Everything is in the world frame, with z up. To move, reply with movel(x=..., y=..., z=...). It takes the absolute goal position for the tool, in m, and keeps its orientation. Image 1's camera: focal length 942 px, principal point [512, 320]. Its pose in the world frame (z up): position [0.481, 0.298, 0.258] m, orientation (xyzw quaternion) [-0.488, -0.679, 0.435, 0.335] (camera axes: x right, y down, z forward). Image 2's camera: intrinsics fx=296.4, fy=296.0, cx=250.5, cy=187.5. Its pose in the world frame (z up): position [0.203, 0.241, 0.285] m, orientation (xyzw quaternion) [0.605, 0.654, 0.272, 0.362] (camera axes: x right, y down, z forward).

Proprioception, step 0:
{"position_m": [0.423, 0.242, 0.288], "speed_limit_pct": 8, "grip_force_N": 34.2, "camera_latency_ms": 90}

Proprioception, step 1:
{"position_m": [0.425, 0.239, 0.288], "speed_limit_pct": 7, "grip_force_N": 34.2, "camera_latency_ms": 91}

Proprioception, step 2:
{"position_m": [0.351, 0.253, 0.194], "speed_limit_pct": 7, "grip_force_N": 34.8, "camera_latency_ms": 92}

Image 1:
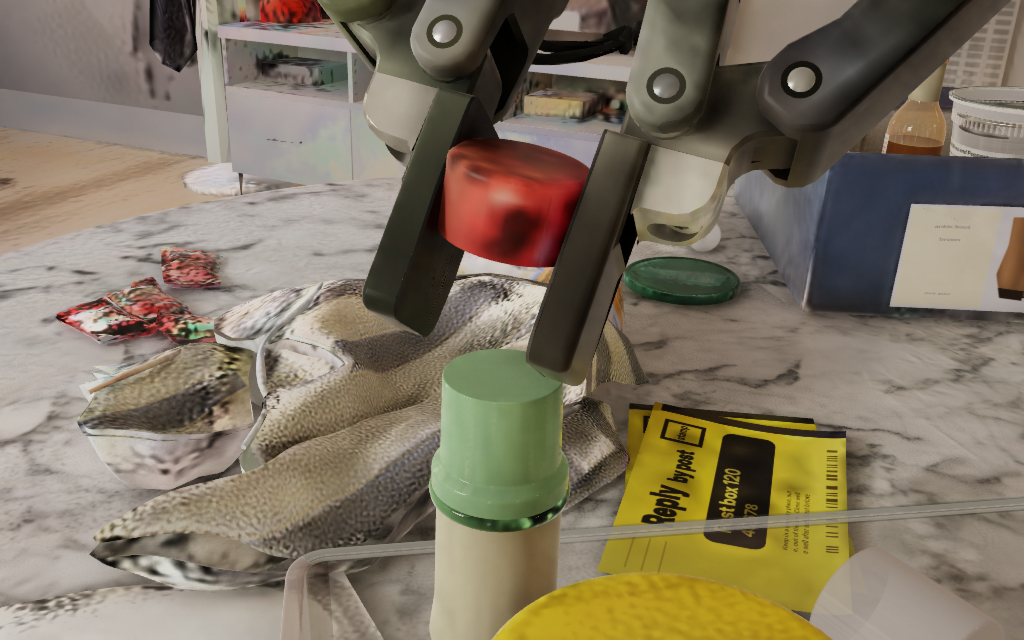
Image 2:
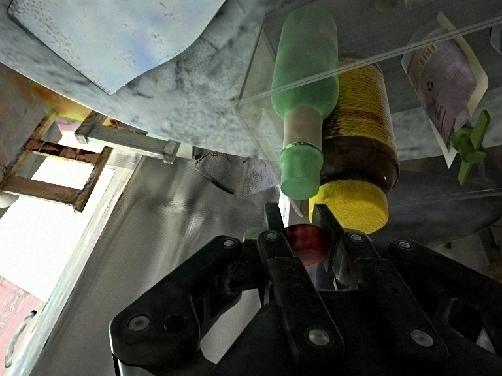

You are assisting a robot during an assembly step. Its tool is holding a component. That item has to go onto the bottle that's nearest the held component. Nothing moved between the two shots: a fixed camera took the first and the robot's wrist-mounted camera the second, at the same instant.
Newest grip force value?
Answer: 34.8 N

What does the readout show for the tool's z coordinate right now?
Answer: 0.194

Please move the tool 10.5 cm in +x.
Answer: movel(x=0.456, y=0.253, z=0.194)

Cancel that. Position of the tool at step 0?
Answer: [0.423, 0.242, 0.288]

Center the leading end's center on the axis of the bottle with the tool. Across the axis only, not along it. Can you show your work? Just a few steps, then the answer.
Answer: Now at [0.351, 0.253, 0.194]
Move by [-0.004, -0.001, 0.000]
x: 0.351 - 0.004 = 0.347
y: 0.253 - 0.001 = 0.252
z: 0.194 + 0.000 = 0.194
Answer: movel(x=0.347, y=0.252, z=0.194)
